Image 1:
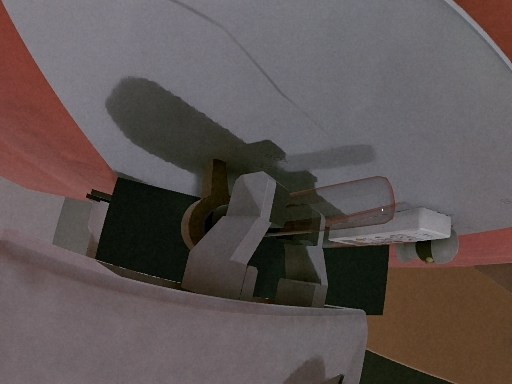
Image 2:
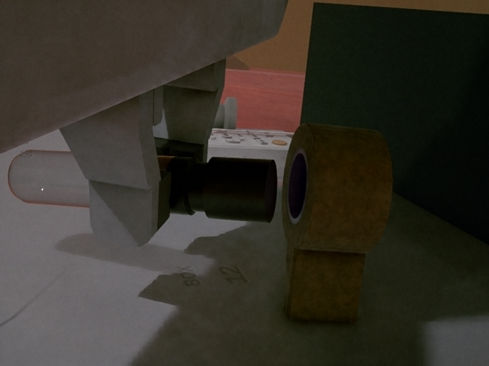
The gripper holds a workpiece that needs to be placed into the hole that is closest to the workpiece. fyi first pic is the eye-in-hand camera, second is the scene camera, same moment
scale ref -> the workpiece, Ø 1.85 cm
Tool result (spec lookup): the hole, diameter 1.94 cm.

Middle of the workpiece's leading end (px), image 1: (225, 222)
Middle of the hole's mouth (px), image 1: (221, 227)
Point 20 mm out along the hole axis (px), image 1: (235, 226)
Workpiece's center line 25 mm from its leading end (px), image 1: (262, 217)
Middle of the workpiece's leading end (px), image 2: (271, 191)
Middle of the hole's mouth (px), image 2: (297, 185)
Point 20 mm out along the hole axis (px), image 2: (229, 179)
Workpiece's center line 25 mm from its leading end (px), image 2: (190, 186)
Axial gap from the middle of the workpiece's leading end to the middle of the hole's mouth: 7.6 mm
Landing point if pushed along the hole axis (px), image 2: (296, 193)
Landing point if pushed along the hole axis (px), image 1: (220, 223)
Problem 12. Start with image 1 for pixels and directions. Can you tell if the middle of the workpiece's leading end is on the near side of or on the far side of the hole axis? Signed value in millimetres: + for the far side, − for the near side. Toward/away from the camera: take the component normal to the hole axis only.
-0.4
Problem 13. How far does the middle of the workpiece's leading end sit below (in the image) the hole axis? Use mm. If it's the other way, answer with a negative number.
-2.3
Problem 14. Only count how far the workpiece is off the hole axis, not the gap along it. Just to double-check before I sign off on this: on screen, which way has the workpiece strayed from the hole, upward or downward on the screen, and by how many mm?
Upward, 2.3 mm
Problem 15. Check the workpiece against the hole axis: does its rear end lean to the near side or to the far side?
Far side
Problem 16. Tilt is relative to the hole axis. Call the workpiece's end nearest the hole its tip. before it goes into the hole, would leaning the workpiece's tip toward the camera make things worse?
yes
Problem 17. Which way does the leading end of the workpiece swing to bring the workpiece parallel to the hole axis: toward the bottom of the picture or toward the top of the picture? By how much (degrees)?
1 deg up
